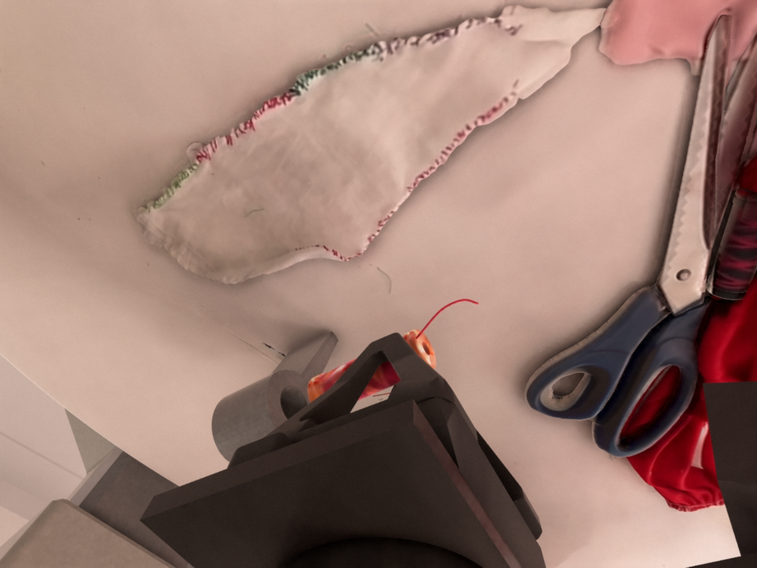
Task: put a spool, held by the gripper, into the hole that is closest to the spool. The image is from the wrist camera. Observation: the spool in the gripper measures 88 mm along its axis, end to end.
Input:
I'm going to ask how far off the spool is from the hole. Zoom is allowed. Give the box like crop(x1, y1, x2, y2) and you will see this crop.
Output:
crop(230, 280, 450, 500)
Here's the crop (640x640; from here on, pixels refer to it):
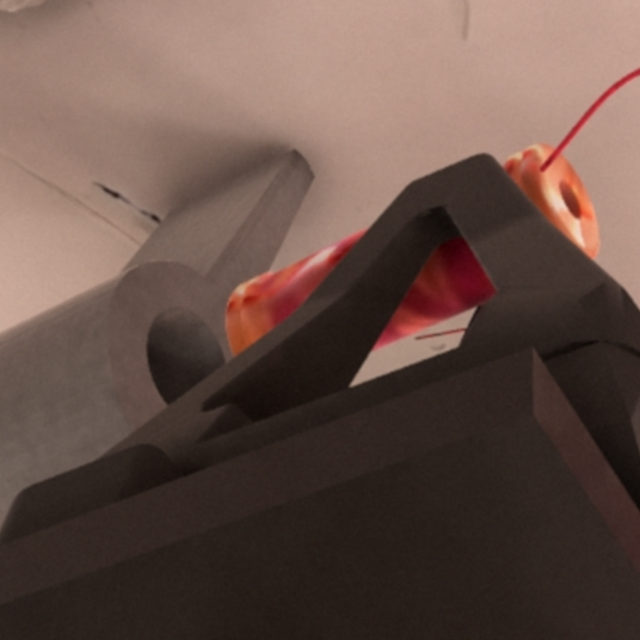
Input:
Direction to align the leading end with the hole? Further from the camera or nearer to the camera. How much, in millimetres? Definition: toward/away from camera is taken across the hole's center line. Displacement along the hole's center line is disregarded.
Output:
further, 4 mm
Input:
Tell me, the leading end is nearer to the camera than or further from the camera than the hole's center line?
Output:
nearer
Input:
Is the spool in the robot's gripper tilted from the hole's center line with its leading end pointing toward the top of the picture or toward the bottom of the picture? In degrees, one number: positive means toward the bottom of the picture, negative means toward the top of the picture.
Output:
0.6
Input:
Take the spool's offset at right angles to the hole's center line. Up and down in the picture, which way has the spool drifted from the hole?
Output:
Down
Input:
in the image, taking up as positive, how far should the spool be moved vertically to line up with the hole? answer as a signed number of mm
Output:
+1 mm
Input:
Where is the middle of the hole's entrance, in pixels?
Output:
[189, 365]
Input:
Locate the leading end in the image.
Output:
[259, 339]
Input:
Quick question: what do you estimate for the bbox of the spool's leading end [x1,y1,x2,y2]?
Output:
[221, 284, 295, 396]
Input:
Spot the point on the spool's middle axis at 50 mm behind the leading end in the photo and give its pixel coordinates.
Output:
[515, 223]
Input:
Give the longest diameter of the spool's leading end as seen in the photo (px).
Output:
117 px
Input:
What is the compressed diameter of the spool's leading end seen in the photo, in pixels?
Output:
66 px
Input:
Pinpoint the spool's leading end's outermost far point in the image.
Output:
[288, 326]
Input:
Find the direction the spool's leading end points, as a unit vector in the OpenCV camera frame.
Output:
[-0.82, 0.44, 0.36]
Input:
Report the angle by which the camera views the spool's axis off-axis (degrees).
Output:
55.8°
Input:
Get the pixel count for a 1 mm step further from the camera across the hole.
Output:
3.7
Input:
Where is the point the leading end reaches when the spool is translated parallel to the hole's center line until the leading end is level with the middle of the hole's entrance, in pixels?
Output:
[178, 375]
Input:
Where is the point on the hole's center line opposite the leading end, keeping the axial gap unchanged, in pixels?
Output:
[269, 329]
